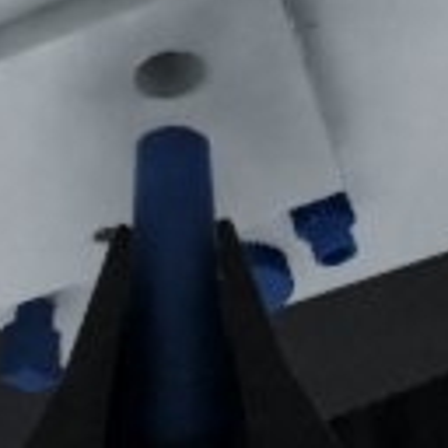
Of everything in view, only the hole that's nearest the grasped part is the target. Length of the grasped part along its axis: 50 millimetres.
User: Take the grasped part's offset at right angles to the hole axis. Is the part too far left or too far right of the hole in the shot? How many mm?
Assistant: Left, 2.0 mm

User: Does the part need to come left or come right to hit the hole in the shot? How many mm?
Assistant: Right, 2.0 mm

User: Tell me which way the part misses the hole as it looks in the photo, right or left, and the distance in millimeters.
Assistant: Left, 2.0 millimeters

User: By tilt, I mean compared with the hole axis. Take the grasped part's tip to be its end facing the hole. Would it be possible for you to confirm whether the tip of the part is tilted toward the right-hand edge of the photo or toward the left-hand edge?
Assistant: It is tilted toward the right-hand edge.
